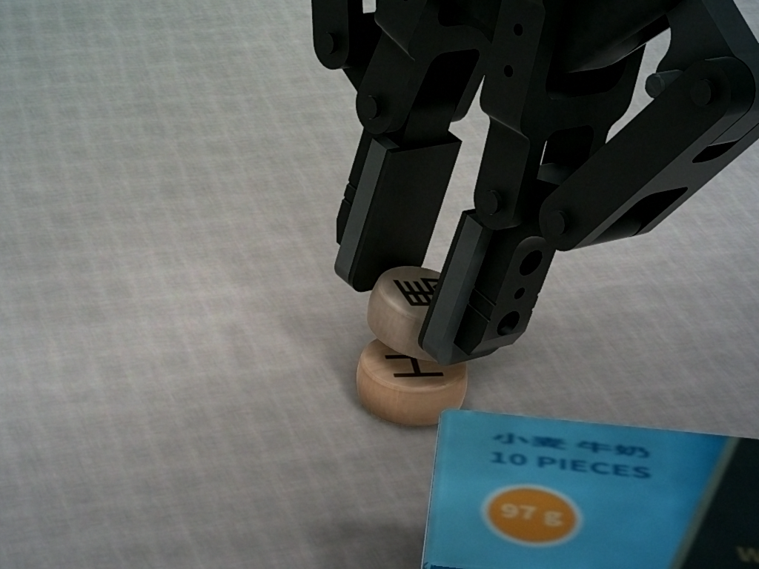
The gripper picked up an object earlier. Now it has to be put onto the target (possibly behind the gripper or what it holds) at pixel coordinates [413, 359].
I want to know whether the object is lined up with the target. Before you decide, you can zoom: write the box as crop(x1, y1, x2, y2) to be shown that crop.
crop(290, 280, 480, 470)
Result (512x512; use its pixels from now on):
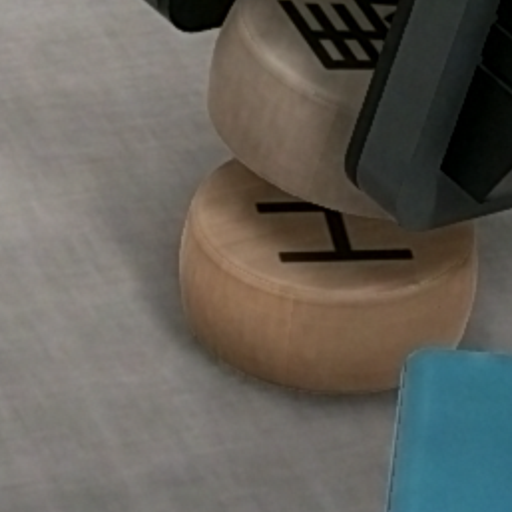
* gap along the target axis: 4.2 mm
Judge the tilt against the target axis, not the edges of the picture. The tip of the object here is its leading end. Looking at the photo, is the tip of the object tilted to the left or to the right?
To the left.
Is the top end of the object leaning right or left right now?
Right
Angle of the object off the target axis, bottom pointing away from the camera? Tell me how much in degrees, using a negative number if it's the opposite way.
-1.8
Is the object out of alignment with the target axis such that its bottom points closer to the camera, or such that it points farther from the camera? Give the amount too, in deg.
1.8 deg closer
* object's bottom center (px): (340, 139)
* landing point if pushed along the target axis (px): (336, 180)
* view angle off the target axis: 56.5 deg
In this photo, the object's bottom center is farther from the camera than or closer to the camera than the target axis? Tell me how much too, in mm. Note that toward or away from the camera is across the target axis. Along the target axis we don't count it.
5.1 mm farther
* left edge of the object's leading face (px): (202, 101)
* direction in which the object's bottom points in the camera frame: [-0.27, 0.83, 0.49]
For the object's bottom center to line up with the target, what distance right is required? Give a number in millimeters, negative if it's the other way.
0.0
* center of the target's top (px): (333, 214)
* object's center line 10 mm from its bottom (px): (374, 42)
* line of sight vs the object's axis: 59.7 deg
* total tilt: 11.8 deg
